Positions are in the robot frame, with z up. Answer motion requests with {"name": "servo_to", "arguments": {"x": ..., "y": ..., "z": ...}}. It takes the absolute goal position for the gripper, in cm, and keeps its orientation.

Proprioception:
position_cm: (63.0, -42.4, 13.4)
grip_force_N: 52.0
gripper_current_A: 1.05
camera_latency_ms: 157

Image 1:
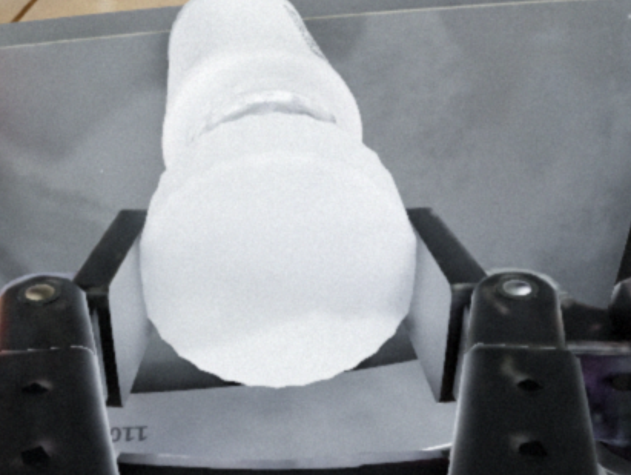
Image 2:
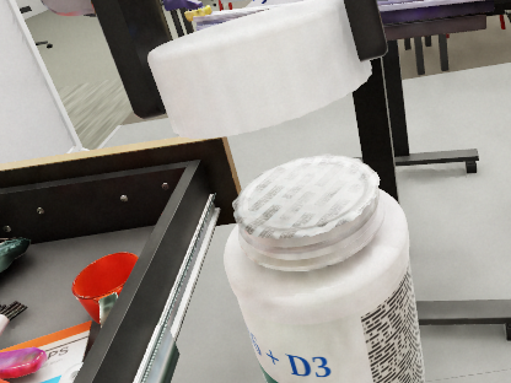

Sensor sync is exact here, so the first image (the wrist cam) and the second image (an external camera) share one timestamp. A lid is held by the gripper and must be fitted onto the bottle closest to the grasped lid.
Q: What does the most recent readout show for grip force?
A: 52.0 N

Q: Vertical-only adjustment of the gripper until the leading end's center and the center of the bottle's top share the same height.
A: {"name": "servo_to", "arguments": {"x": 63.0, "y": -42.4, "z": 10.6}}

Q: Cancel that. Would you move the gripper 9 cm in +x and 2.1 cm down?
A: {"name": "servo_to", "arguments": {"x": 72.0, "y": -42.4, "z": 11.3}}
